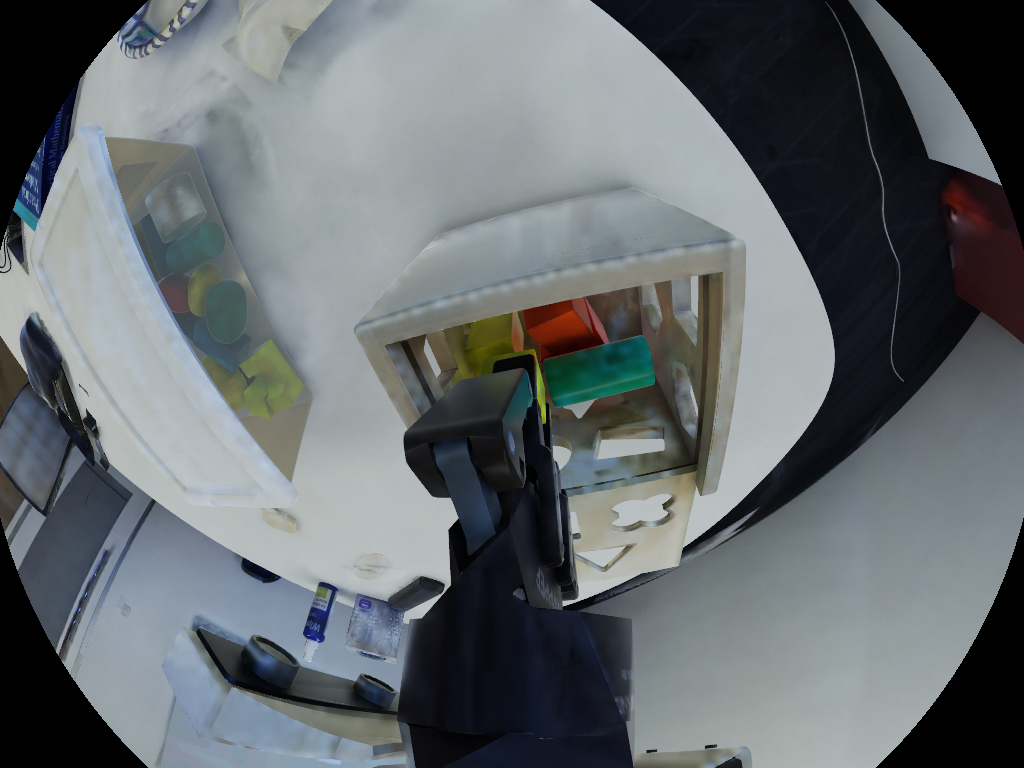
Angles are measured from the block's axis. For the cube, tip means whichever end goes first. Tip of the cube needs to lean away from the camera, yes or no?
Yes
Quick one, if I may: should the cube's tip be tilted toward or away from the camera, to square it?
Away
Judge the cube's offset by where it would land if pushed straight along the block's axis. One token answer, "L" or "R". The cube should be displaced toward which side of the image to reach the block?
L
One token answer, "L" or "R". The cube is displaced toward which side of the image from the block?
R
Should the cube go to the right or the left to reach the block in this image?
The left
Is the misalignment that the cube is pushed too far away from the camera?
No
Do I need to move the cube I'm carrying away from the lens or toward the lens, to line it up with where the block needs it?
I need to move it away from the lens.
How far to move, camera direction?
3.2 mm away from the camera.
